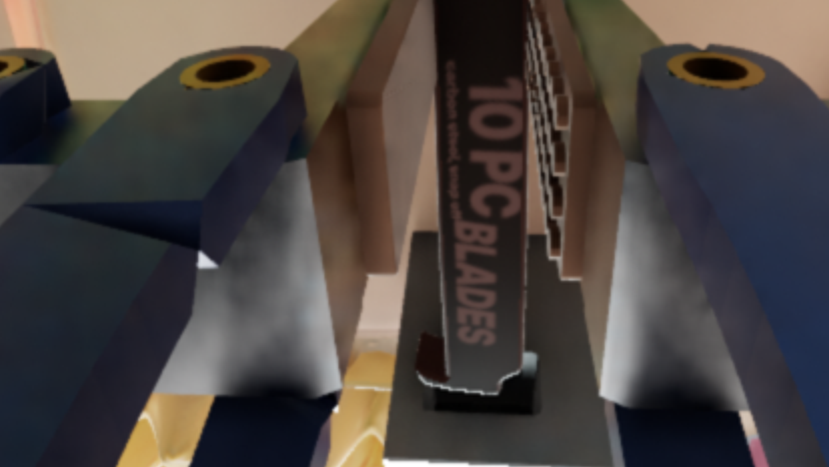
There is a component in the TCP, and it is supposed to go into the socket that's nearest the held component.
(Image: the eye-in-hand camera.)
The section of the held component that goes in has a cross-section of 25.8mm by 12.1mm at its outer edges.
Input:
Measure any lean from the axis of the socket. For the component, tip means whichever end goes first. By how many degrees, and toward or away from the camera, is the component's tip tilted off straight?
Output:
11 degrees, toward the camera.
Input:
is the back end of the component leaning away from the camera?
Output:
yes
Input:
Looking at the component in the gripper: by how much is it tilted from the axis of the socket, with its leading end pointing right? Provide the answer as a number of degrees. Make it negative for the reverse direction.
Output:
-1
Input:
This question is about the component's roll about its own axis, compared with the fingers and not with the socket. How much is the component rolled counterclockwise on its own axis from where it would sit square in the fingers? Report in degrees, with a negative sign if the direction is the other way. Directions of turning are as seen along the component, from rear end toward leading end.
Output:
-3
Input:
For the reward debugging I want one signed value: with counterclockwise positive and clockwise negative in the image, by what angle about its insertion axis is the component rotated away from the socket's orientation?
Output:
-2°
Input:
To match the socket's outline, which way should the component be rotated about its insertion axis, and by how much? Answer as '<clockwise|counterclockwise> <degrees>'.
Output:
counterclockwise 2
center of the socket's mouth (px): (482, 380)
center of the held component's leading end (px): (470, 373)
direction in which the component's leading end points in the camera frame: [0.03, 0.87, 0.50]
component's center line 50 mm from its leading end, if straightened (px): (465, 257)
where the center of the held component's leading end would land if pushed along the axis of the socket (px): (471, 380)
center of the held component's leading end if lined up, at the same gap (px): (482, 373)
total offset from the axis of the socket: 2.9 mm
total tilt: 11°
